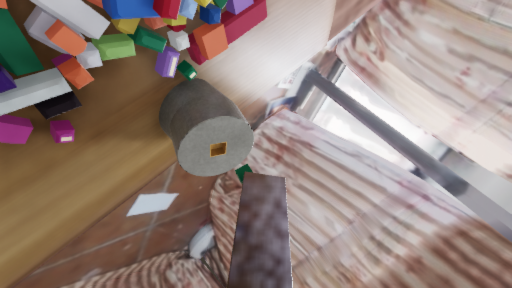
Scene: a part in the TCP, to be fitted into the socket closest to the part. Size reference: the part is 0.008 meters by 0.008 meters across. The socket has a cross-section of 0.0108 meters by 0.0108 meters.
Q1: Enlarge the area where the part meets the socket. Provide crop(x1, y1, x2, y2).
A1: crop(160, 90, 270, 200)
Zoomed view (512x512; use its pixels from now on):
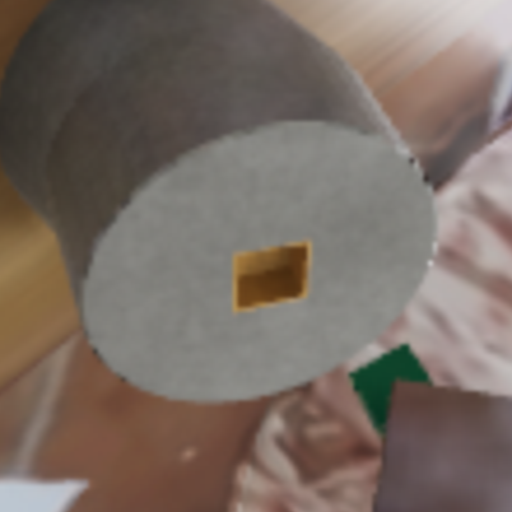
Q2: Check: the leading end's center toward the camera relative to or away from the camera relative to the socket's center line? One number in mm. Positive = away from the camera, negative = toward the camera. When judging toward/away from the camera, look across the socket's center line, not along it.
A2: -11
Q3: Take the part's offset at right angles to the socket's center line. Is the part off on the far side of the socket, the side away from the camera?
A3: No
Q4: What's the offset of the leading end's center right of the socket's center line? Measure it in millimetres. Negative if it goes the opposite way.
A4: 8
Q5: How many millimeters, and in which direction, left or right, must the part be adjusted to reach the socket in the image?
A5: 8 mm, left
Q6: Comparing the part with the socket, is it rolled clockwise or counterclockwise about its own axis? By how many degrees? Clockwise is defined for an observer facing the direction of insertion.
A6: Unclear from this view: probably between 6 degrees clockwise and 24 degrees counterclockwise. I'd look again from closer, or from another side.
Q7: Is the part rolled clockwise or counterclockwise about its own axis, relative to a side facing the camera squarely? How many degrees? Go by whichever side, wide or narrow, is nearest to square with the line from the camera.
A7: Can't tell exactly from this view: probably between 29 degrees clockwise and 1 degree counterclockwise. A closer look or another angle would help.
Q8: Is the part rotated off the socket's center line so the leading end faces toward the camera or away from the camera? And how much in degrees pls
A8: Unclear from this view: somewhere between 5 degrees toward and 23 degrees away. I'd look again from closer, or from another side.
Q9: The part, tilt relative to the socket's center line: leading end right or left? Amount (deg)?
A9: Can't tell exactly from this view: probably between 24 degrees left and 5 degrees right. I'd look again from closer, or from another side.
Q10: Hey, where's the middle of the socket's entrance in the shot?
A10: (271, 276)
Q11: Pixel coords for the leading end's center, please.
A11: (384, 376)
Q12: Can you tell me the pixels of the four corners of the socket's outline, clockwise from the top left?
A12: (235, 256), (307, 243), (304, 295), (235, 310)
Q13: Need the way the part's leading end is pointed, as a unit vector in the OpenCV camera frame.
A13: [-0.47, -0.61, 0.64]
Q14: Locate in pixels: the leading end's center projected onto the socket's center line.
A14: (351, 448)
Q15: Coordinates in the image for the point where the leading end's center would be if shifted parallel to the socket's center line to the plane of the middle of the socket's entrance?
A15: (295, 207)
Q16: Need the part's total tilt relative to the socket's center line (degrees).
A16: 4 degrees
